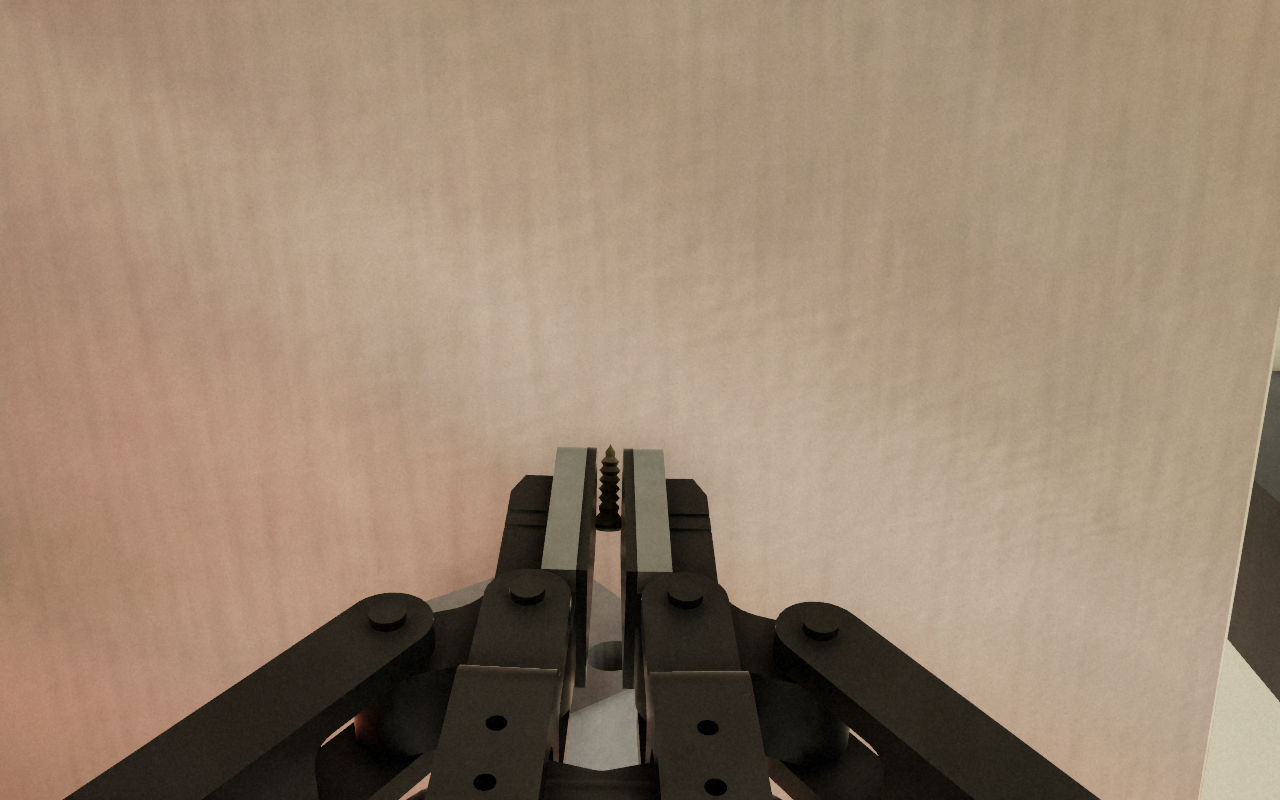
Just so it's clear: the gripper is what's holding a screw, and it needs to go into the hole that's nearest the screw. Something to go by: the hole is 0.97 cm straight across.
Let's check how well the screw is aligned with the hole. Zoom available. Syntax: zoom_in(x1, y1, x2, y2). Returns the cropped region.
zoom_in(470, 340, 840, 710)
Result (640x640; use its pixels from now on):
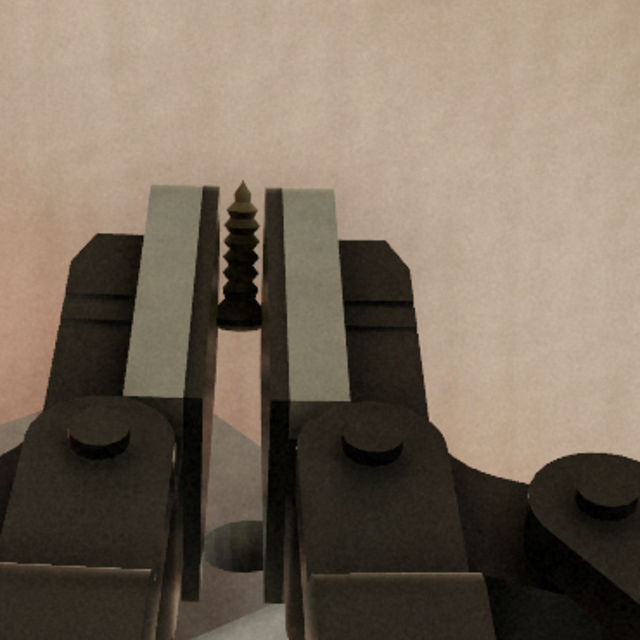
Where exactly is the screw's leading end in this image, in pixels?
[239, 328]
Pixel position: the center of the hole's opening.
[247, 546]
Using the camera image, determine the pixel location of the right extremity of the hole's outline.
[294, 543]
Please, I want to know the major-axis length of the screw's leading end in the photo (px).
62 px
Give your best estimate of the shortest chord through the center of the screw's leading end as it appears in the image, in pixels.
13 px
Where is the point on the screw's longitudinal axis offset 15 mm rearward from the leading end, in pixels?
[243, 179]
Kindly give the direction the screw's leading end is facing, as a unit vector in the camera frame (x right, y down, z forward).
[-0.03, 0.99, 0.10]
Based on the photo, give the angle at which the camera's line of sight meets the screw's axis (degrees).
78°
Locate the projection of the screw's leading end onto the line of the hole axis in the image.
[236, 337]
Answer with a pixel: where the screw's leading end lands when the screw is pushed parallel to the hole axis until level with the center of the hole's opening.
[249, 535]
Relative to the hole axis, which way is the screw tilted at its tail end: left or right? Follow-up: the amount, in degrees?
right, 4°
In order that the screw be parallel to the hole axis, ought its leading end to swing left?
no
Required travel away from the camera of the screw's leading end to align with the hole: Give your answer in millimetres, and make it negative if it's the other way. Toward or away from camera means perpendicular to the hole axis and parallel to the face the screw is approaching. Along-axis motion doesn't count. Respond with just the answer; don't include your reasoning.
-2.0
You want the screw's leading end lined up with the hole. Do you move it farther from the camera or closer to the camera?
closer
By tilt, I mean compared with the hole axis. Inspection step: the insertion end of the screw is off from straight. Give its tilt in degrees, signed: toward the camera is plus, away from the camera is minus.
15°
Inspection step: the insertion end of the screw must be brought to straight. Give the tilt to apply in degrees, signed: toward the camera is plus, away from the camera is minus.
-15°
